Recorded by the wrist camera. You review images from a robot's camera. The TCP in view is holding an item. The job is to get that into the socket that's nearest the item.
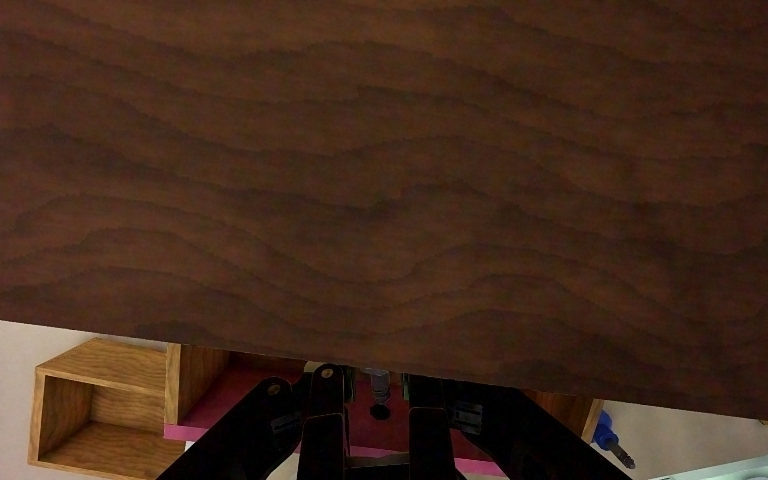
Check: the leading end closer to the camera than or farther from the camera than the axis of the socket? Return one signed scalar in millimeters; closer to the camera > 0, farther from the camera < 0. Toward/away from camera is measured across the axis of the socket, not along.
4.2

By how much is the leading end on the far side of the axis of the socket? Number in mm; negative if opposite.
-4.2

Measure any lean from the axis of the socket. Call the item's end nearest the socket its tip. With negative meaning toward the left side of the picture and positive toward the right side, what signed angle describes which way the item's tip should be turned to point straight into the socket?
-13°

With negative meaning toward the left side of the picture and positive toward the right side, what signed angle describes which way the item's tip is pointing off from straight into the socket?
+13°
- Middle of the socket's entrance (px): (380,410)
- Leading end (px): (382,401)
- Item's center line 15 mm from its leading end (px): (380,377)
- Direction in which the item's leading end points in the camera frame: [0.06, 0.98, 0.18]
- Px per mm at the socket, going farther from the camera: 1.3
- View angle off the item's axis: 50°
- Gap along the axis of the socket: 9.1 mm
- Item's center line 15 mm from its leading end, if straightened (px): (386,377)
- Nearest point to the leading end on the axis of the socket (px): (383,396)
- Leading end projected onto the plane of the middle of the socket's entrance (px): (379,416)
